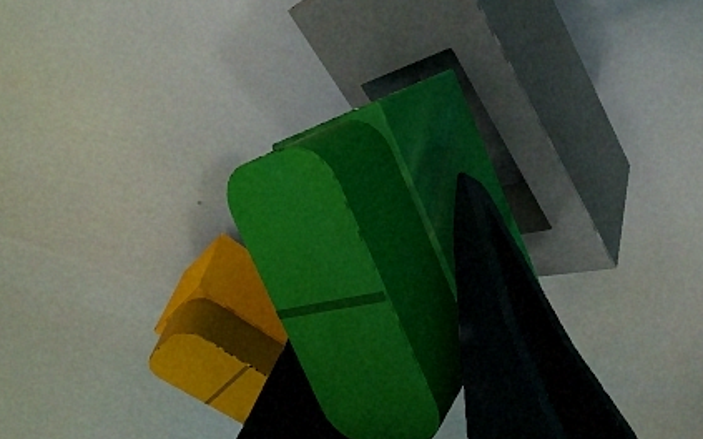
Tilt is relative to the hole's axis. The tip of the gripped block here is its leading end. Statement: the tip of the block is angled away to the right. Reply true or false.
true
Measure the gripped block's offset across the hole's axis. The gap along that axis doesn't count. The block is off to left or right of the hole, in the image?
Right
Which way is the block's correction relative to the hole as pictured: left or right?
Left
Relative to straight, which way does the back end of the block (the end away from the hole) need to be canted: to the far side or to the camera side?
Far side
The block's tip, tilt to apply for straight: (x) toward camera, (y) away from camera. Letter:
x
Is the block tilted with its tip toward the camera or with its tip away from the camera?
It's tilted 14° with its tip away from the camera.
